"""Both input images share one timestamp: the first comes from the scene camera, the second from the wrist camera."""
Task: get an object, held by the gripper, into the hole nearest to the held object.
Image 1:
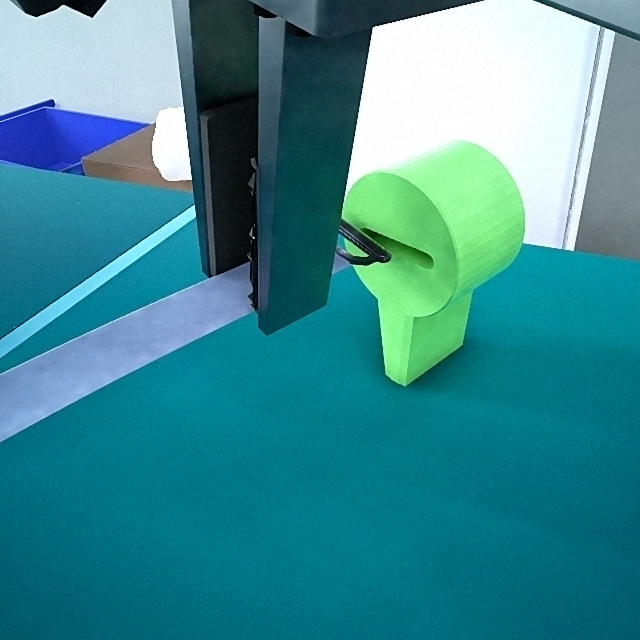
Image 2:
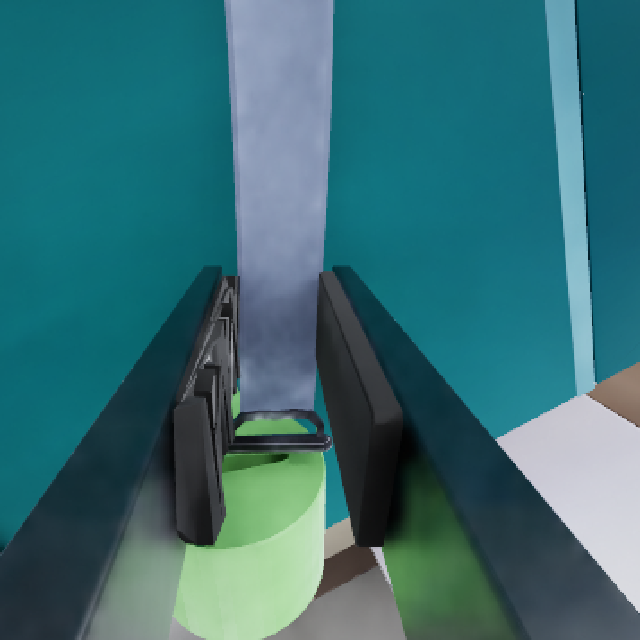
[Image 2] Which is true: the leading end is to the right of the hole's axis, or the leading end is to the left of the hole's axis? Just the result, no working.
Right
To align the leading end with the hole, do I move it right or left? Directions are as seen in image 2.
Left
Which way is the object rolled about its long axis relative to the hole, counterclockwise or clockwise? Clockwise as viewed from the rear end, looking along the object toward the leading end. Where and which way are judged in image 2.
Clockwise
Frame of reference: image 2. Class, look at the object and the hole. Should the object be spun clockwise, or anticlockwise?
anticlockwise
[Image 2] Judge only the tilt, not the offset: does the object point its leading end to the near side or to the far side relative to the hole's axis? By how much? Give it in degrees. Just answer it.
Near side, 1 deg
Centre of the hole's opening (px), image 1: x=394, y=247
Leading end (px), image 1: x=361, y=233
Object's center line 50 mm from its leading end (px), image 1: x=222, y=304
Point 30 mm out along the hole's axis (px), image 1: x=318, y=288
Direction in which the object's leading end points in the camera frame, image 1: [0.74, -0.43, 0.51]
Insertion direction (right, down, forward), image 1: [0.74, -0.43, 0.52]
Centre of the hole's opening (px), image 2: x=232, y=463
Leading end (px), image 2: x=275, y=451
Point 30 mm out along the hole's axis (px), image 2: x=220, y=357
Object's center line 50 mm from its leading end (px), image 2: x=265, y=249
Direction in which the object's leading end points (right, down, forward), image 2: [0.04, 0.91, 0.40]
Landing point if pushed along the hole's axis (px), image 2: x=276, y=461
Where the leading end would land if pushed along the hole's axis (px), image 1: x=368, y=230
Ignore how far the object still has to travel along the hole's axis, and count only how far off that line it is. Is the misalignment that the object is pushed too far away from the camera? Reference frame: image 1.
Yes
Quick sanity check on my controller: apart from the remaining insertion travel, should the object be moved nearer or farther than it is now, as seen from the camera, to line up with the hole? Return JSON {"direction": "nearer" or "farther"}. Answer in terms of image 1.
{"direction": "nearer"}
